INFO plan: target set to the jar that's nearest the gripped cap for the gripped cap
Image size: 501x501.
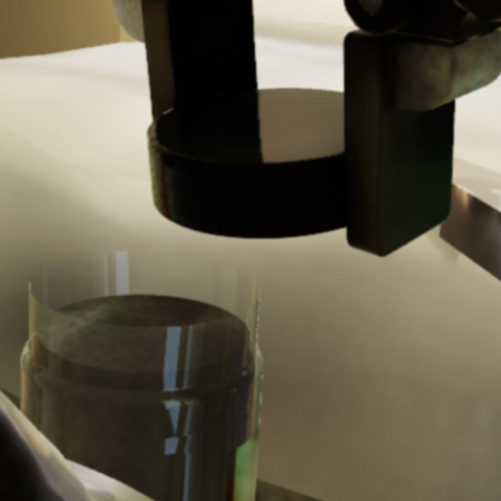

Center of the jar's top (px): (145, 330)
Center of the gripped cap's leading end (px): (277, 190)
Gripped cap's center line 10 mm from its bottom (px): (274, 137)
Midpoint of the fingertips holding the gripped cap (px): (301, 206)
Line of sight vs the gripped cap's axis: 69°
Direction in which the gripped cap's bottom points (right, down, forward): [0.02, 0.91, 0.42]
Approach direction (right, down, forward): [-0.09, 0.95, 0.30]
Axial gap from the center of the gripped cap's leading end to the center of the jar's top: 2.39 cm
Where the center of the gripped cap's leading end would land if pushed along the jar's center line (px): (268, 312)

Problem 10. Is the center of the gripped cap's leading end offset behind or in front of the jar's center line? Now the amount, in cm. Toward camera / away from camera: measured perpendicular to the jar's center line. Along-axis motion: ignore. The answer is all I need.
Behind, 1.15 cm

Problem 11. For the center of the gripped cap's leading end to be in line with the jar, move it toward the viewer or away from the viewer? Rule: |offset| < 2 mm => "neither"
Toward

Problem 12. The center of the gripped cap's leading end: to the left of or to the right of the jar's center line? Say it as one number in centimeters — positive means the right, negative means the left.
2.20

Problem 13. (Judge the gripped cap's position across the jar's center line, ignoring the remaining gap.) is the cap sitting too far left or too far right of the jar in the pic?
too far right

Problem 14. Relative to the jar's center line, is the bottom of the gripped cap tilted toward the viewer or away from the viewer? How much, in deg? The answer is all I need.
Away, 7°

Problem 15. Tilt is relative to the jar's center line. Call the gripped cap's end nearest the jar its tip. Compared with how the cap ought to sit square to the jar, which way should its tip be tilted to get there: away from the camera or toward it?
Toward it
